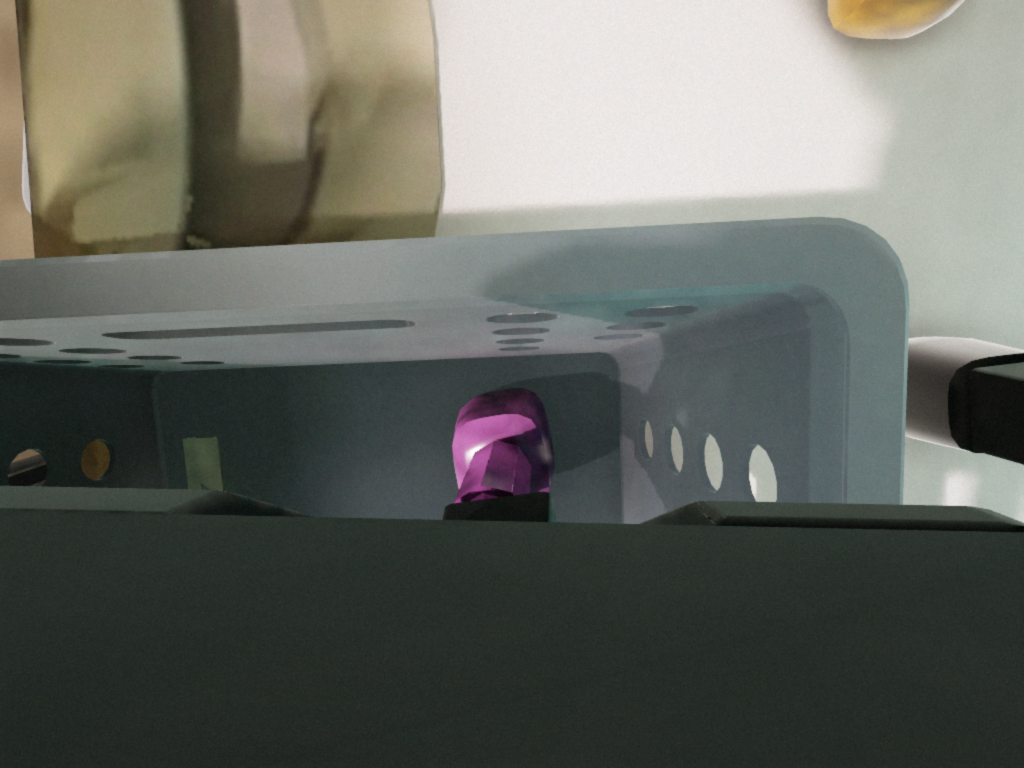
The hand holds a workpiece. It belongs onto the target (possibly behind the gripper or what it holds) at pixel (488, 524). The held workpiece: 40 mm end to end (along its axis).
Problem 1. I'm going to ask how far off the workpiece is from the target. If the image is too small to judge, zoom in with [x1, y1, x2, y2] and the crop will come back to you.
[360, 450, 580, 670]
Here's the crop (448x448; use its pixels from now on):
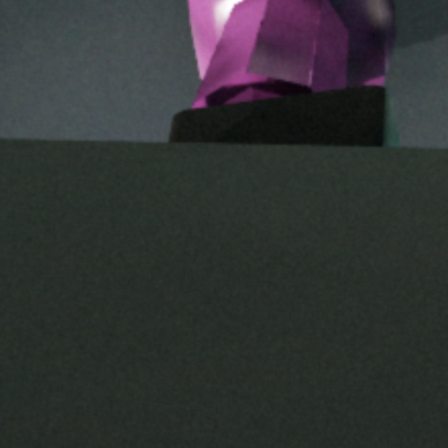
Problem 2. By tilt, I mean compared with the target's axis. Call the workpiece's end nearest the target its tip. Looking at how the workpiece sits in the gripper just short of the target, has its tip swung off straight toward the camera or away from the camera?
Its tip has swung 9° toward the camera.
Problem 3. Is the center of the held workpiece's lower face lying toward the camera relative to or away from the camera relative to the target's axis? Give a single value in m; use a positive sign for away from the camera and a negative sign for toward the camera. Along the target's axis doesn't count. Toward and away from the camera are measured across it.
+0.0022
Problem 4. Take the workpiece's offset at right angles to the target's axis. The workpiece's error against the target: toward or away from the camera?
Away
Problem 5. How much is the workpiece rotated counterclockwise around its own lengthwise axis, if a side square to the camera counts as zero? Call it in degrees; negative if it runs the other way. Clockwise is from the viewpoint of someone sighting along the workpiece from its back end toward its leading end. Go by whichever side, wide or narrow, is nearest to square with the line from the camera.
+15
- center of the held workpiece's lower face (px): (297, 195)
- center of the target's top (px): (260, 152)
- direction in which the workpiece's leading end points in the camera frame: [0.05, -0.30, 0.95]
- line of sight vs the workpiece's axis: 32 degrees
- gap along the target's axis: 0.0032 m
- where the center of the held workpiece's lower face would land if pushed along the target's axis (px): (298, 182)
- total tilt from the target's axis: 10 degrees
